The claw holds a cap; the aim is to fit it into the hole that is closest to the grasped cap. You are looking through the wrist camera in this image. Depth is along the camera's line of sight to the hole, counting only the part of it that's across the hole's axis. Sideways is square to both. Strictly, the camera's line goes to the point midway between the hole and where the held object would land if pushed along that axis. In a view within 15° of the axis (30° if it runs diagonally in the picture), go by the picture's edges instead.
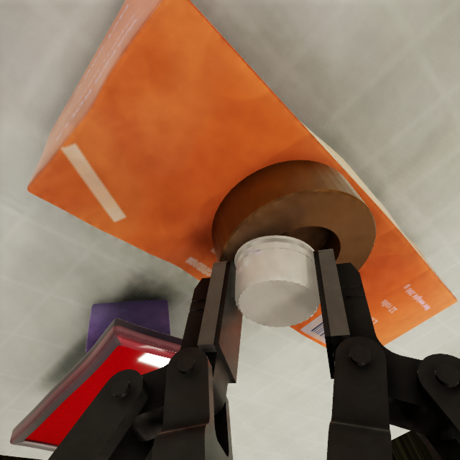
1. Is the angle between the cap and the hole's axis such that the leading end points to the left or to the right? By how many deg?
15 deg right
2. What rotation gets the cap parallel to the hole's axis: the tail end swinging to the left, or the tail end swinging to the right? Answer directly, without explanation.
Right
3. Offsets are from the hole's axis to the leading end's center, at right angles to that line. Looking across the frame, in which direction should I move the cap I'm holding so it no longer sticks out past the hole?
To the right.
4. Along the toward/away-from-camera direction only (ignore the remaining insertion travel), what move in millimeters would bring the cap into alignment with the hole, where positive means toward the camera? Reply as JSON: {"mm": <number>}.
{"mm": -7.3}
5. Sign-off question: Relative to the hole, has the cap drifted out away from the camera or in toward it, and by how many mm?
In toward the camera, 7.3 mm
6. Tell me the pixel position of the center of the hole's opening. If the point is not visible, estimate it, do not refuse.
(299, 257)
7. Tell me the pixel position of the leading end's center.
(275, 264)
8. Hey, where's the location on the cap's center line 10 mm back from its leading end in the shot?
(276, 284)
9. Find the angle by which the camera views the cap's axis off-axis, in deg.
46
